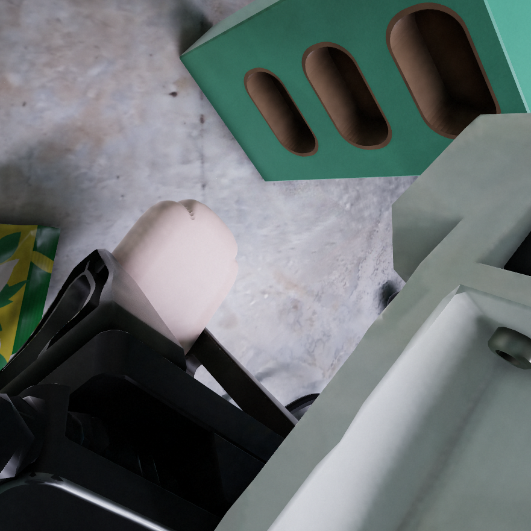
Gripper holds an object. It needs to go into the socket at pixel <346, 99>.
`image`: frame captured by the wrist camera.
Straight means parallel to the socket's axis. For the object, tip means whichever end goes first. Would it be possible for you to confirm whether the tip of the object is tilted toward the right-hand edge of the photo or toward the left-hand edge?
It is tilted toward the left-hand edge.
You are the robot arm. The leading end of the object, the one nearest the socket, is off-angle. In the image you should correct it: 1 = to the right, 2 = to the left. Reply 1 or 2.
1
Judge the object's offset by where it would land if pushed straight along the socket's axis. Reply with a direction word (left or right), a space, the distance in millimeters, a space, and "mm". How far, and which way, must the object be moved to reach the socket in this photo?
right 6.7 mm
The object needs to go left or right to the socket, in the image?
Right
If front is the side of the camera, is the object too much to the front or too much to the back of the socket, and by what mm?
Too much to the back, 14.9 mm.
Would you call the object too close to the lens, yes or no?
No
